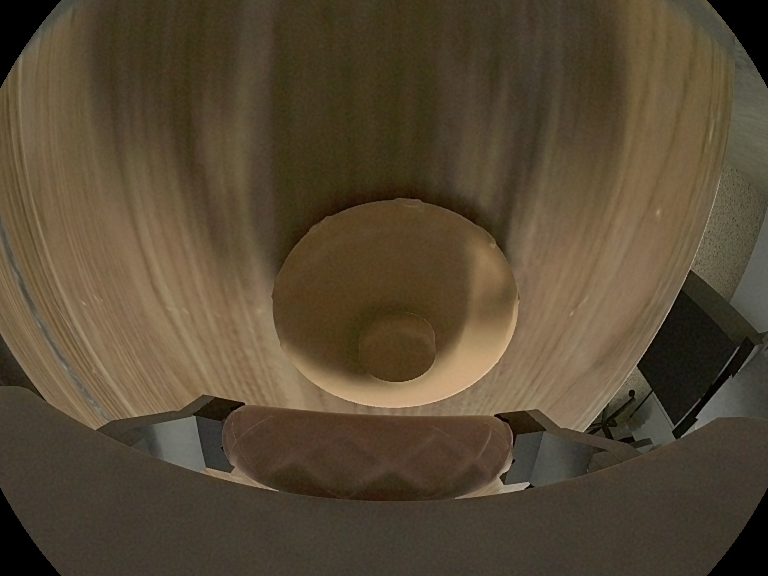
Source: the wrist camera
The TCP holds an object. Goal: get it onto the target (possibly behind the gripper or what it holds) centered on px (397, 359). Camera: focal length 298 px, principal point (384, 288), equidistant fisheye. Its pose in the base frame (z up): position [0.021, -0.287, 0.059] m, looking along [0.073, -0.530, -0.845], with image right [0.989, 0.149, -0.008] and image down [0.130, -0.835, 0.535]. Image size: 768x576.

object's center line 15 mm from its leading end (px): (367, 469)
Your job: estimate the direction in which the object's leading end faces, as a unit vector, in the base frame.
[-0.05, 0.52, -0.85]
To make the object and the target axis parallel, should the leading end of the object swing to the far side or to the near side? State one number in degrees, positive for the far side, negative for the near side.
32
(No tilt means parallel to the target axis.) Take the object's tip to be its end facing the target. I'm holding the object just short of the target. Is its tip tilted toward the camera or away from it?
Toward the camera.
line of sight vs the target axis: 46 degrees
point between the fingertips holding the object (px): (368, 432)
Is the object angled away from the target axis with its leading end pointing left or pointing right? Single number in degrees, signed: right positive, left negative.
1
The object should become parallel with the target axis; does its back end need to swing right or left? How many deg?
1 degree right
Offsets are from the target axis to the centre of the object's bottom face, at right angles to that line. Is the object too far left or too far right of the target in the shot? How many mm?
Left, 8.4 mm
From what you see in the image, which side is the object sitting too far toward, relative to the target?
The left
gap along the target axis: 22.9 mm
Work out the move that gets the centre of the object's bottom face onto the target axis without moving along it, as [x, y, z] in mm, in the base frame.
[8.3, 1.2, 0.0]
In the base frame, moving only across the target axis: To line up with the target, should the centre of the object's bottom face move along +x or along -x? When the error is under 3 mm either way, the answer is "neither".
+x
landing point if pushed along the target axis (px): (372, 359)
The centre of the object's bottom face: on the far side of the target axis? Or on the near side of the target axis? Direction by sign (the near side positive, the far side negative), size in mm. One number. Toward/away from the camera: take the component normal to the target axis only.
0.0
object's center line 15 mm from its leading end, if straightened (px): (366, 466)
